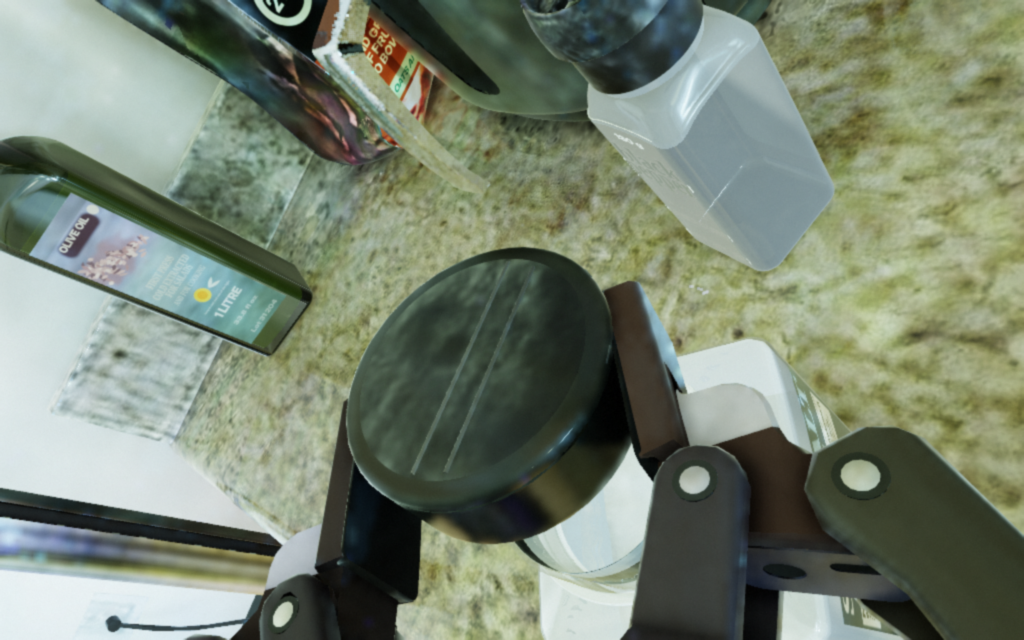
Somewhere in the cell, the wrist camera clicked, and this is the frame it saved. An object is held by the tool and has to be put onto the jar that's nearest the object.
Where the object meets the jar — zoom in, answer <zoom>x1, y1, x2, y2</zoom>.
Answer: <zoom>320, 110, 850, 640</zoom>
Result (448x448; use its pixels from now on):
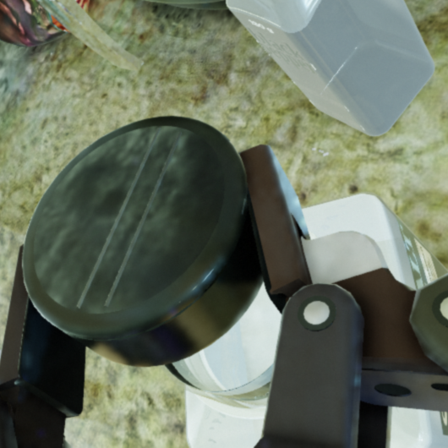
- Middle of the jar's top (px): [217, 296]
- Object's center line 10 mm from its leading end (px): [143, 232]
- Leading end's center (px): [163, 253]
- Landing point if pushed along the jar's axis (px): [209, 274]
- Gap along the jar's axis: 20.2 mm
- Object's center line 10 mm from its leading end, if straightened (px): [136, 240]
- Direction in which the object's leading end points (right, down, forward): [0.45, 0.57, 0.69]

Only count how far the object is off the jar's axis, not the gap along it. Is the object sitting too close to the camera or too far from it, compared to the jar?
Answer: Too far

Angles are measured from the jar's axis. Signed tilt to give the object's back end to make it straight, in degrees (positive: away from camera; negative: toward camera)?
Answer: +4°

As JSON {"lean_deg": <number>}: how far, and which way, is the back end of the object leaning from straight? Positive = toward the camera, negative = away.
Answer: {"lean_deg": 4}

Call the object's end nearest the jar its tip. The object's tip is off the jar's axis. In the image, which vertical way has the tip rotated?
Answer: Down

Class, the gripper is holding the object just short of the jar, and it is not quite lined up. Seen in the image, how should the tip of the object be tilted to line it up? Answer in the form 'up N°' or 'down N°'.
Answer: up 14°
